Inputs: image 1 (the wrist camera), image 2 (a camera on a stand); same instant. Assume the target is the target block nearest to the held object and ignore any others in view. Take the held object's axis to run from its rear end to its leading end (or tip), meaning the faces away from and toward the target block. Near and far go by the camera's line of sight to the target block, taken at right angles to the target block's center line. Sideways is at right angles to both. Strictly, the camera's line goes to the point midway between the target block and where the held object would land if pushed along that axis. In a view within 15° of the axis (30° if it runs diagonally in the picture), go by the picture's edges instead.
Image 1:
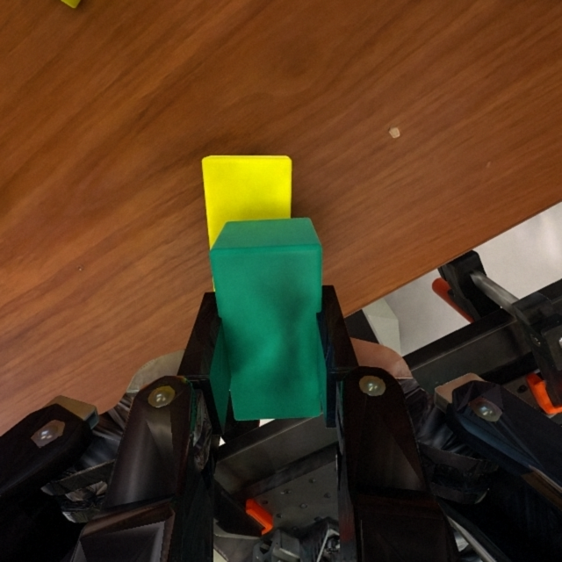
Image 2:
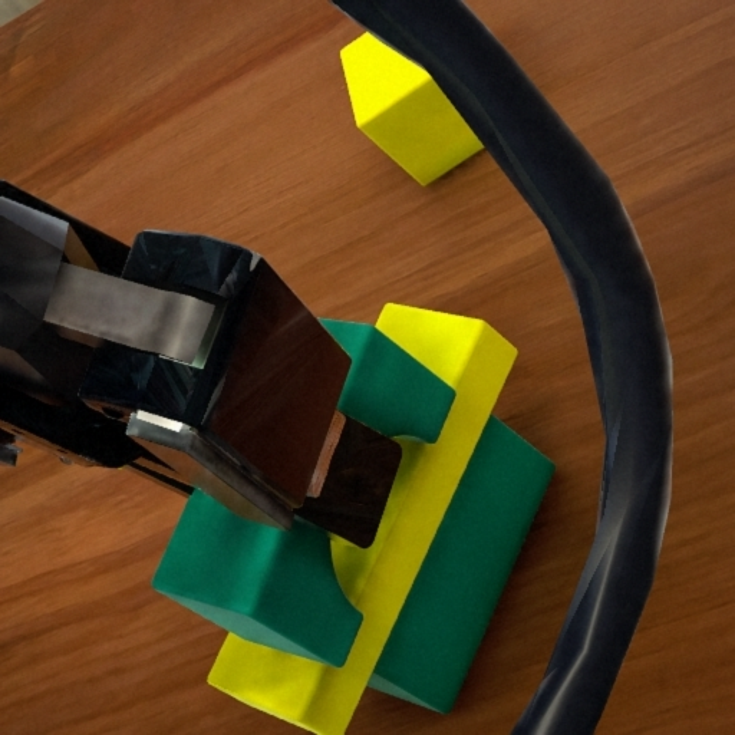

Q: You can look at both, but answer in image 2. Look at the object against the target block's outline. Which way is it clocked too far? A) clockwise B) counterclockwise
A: B

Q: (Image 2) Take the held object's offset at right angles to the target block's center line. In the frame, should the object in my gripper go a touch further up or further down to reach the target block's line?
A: up

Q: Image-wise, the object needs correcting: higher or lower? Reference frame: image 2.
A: Higher

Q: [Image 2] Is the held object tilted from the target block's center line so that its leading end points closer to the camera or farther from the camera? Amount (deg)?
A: 0 deg

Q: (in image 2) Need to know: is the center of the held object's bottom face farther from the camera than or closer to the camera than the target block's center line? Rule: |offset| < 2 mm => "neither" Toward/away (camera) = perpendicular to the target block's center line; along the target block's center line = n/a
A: closer
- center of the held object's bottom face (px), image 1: [272, 297]
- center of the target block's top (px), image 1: [251, 284]
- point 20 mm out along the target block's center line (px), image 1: [247, 311]
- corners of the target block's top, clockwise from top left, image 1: [199, 157], [292, 157], [287, 375], [220, 376]
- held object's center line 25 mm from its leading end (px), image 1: [272, 336]
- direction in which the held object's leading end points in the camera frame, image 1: [-0.02, -0.42, 0.91]
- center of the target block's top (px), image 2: [343, 500]
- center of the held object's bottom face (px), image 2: [352, 517]
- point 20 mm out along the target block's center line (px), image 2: [283, 459]
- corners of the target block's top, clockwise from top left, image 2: [384, 299], [485, 318], [298, 722], [201, 681]
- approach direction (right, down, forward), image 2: [0.59, 0.45, 0.67]
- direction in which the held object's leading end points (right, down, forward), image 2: [0.59, 0.45, 0.67]
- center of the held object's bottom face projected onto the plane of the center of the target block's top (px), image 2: [363, 524]
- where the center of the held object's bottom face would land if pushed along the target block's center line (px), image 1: [272, 292]

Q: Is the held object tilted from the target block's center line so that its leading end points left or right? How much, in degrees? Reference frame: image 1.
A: 0 deg
